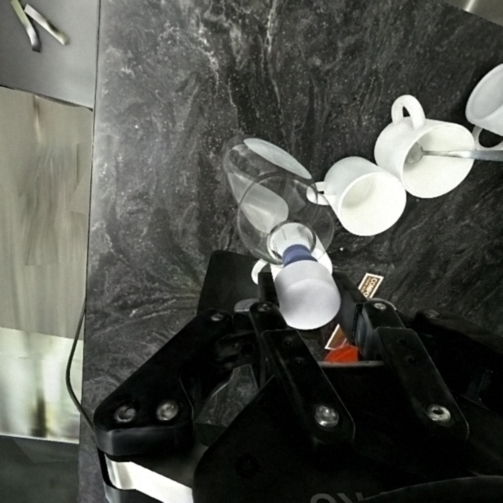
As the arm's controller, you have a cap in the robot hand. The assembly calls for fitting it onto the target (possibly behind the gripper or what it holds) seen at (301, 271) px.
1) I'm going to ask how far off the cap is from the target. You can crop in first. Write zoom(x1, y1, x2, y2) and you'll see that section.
zoom(250, 240, 350, 340)
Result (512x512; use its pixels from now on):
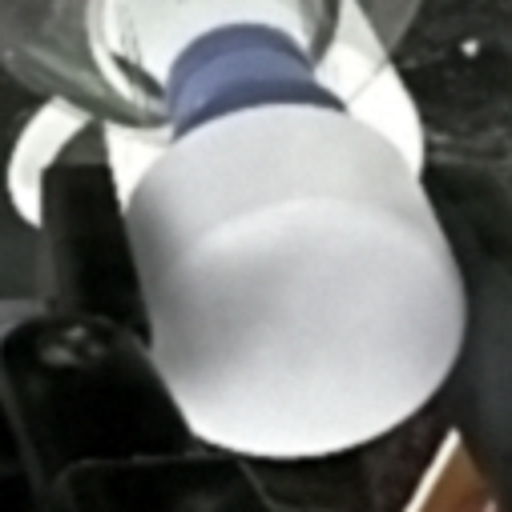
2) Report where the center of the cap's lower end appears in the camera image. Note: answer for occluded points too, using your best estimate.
(271, 232)
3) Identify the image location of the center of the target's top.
(264, 159)
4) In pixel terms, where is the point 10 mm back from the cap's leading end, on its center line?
(290, 291)
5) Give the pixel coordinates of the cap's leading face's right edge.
(421, 188)
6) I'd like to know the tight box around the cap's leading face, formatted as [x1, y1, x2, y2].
[118, 103, 424, 350]
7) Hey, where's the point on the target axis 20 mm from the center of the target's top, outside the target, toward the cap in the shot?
(300, 272)
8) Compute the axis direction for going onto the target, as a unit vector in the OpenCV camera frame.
[-0.04, -0.50, 0.87]
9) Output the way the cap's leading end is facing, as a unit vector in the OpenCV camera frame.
[-0.05, -0.49, 0.87]
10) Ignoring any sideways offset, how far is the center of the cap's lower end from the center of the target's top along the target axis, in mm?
8.4 mm
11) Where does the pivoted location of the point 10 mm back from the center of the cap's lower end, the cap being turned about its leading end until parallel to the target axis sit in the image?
(289, 292)
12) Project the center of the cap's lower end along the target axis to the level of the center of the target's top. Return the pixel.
(257, 187)
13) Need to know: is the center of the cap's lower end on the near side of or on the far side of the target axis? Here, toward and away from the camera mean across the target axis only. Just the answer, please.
far side
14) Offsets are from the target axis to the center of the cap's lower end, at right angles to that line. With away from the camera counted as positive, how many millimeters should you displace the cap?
-3.3 mm
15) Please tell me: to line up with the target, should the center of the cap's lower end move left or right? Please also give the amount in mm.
1.6 mm right
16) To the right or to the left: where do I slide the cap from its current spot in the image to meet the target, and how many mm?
To the right, 1.6 mm
